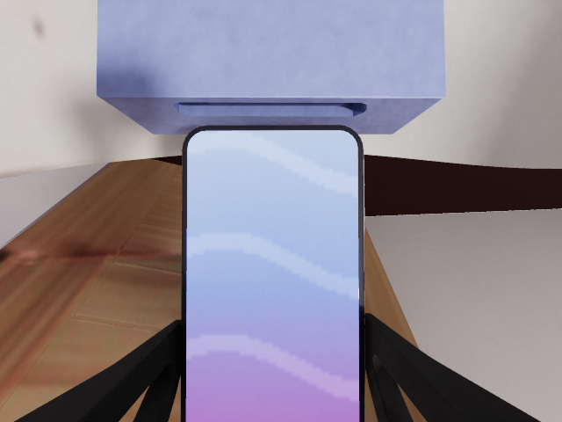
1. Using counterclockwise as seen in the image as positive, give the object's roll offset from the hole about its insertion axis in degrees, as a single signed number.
1.8
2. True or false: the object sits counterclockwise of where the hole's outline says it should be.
True.
